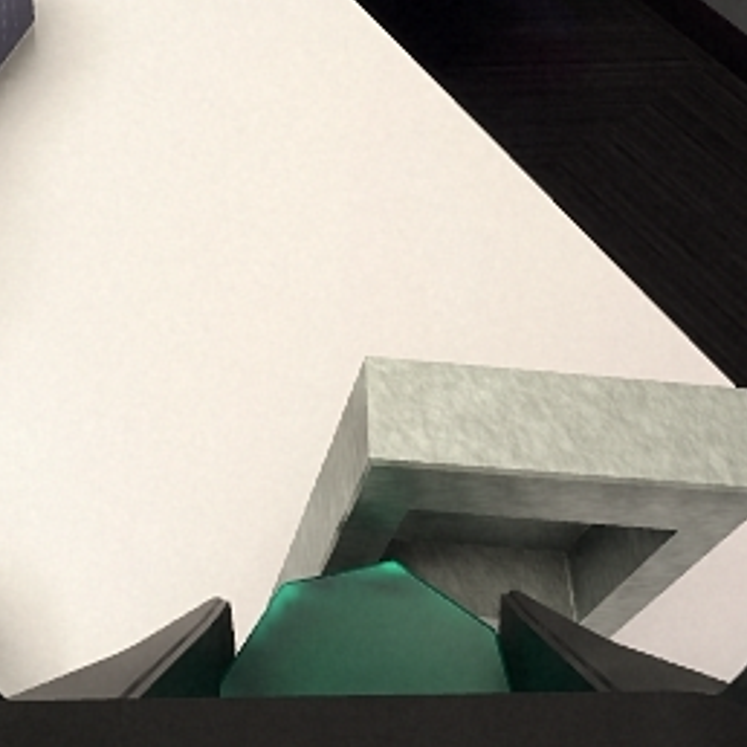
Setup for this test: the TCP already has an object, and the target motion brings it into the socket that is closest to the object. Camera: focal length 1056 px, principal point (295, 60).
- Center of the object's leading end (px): (346, 604)
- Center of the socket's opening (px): (502, 572)
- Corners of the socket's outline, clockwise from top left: (408, 509), (680, 528), (579, 623), (351, 609)
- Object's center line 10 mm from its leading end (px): (360, 679)
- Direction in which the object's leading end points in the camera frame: [-0.17, -0.75, 0.64]
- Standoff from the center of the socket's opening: 4.1 mm
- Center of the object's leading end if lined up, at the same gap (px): (505, 601)
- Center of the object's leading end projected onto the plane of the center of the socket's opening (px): (346, 575)

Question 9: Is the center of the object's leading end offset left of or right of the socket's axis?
Left

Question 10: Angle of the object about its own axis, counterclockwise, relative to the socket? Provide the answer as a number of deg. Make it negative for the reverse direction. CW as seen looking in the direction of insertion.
14.3

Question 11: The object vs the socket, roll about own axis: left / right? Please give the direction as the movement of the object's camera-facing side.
Left

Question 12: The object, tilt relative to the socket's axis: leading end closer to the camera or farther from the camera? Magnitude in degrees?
5.7° closer

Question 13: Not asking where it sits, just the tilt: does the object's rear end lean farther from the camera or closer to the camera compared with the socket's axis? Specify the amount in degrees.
5.7° farther

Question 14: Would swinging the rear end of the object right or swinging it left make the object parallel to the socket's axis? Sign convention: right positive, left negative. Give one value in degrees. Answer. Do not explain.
-9.5

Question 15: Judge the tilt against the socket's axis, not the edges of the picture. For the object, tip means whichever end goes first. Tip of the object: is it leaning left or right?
Left.

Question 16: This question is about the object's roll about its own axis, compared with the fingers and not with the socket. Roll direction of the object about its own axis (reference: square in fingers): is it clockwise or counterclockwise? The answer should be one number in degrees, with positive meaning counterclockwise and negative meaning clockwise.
1.6
